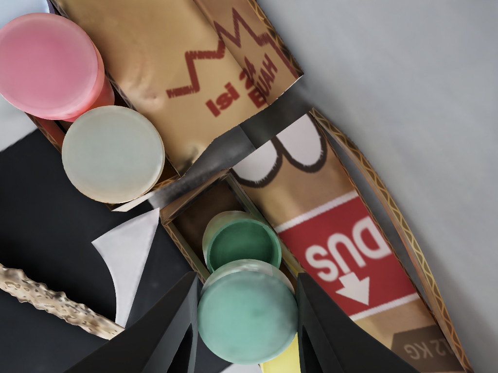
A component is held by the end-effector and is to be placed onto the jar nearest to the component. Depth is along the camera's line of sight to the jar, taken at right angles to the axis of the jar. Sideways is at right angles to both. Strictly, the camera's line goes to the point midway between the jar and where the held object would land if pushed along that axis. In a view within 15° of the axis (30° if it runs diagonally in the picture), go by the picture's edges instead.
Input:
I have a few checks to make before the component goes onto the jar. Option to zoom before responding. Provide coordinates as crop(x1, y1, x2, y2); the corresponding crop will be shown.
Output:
crop(160, 143, 390, 373)
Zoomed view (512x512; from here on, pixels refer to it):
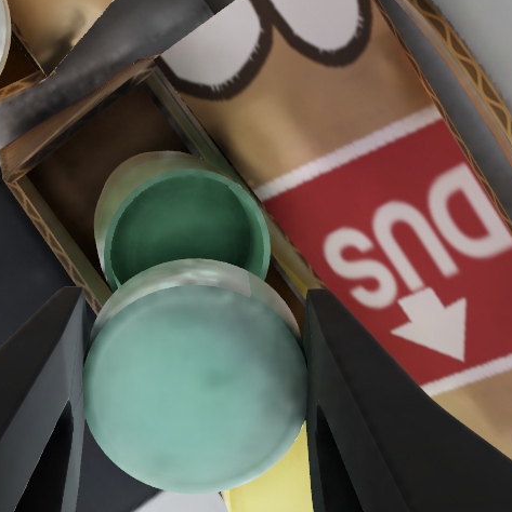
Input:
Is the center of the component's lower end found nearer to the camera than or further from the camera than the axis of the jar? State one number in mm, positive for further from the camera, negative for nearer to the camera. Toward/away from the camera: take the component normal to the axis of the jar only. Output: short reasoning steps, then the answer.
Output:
Leading end at (195, 359), jar at (188, 252)
Gap along the axis ≈ 7.3 mm
Pushed straight on, it lands at (187, 343)
Its miss has a component of 77.5 px further from the camera
Scale that way ≈ 6.5 px/mm
Offset = 77.5 / 6.5 = 11.9 mm
=> 11.9
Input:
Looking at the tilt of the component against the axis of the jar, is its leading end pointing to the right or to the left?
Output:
Right
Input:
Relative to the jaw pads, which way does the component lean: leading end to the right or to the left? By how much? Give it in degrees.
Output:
0 degrees
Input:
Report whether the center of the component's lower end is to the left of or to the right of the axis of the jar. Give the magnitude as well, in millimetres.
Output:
6.9 mm left
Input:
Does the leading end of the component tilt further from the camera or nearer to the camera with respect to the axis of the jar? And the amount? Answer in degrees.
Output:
4 degrees nearer
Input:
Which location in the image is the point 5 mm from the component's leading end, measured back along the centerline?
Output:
(195, 377)
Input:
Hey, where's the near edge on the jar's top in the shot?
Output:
(146, 180)
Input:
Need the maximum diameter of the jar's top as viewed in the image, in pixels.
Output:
170
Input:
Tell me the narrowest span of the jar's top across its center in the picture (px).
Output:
163
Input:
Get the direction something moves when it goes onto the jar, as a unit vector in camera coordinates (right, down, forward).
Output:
[-0.16, -0.02, 0.99]
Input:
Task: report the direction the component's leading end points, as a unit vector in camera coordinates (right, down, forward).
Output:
[0.00, -0.19, 0.98]
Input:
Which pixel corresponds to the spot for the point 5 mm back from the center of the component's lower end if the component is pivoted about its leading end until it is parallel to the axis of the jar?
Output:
(201, 371)
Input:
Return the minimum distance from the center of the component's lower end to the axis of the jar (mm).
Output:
13.8
